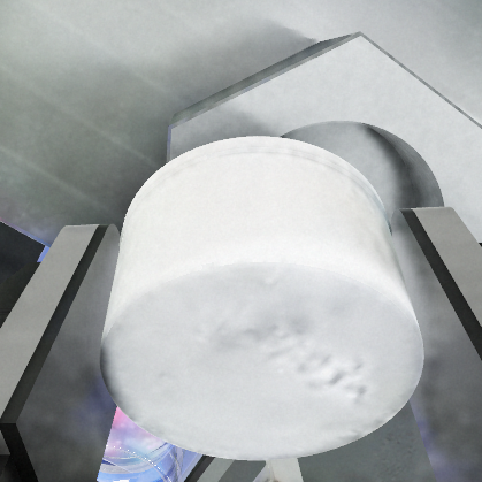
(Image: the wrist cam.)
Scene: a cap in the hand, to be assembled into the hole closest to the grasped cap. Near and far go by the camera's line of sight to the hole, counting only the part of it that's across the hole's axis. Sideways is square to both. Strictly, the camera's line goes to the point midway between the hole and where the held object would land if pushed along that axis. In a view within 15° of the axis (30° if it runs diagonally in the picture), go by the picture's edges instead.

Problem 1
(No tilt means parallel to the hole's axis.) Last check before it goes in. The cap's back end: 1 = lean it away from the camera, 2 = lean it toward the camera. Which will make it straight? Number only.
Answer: 2
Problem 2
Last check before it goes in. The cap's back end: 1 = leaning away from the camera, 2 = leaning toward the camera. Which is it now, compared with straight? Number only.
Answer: 1
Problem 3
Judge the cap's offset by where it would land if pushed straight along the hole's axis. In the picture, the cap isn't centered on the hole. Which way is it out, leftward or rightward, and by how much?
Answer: Leftward, 12.4 mm
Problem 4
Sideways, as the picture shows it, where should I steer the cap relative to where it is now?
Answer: Further right
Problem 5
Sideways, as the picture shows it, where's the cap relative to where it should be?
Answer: Too far left
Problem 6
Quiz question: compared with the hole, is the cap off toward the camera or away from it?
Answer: Toward it
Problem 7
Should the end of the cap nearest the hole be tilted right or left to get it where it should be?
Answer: left
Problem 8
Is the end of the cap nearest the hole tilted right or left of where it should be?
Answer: right
